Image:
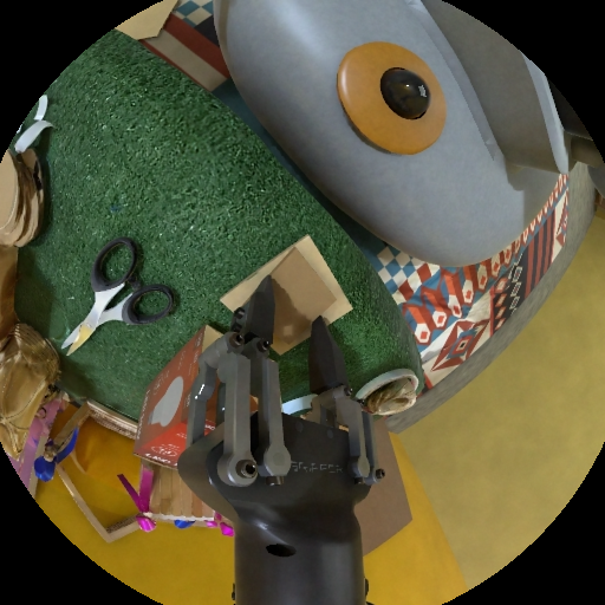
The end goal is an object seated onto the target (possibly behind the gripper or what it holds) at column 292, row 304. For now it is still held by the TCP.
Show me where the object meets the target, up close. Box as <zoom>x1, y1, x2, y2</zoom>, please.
<zoom>160, 190, 410, 440</zoom>
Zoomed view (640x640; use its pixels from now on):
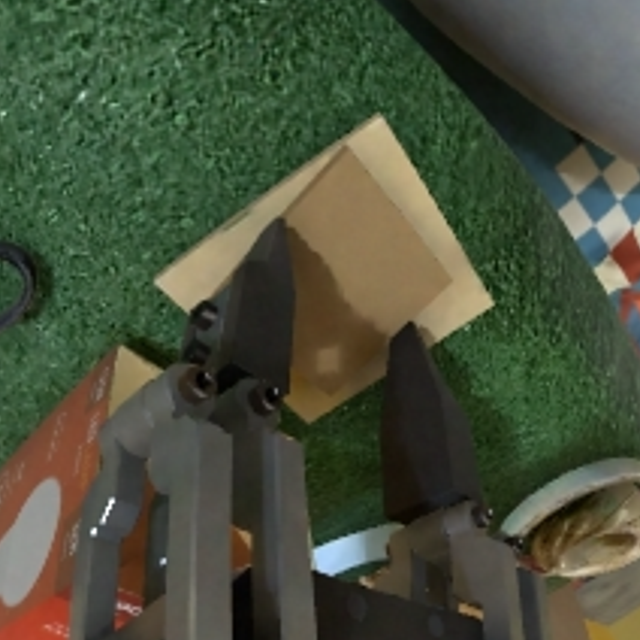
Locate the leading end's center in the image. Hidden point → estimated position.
[335, 280]
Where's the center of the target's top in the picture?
[339, 293]
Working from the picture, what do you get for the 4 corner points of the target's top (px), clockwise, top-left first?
[151, 282], [380, 114], [500, 303], [309, 424]
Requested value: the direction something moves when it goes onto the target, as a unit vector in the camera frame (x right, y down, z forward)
[-0.22, -0.54, 0.81]
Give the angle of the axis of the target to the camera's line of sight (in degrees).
35
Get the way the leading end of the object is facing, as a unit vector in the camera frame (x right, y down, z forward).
[-0.23, -0.51, 0.83]
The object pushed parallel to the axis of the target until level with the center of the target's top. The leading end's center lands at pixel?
[334, 277]
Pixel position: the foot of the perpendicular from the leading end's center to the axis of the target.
[340, 297]
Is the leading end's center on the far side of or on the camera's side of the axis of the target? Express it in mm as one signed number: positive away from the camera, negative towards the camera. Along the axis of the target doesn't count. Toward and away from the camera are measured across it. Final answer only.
-5.8
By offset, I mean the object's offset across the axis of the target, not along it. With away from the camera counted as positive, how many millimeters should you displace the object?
5.8 mm
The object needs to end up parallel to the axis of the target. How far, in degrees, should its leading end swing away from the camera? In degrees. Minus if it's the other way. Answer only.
-2
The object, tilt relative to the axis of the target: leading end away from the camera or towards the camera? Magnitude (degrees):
2 degrees away
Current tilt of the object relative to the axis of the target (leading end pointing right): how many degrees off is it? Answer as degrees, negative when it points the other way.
-1
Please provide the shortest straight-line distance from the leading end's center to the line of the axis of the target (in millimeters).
5.8
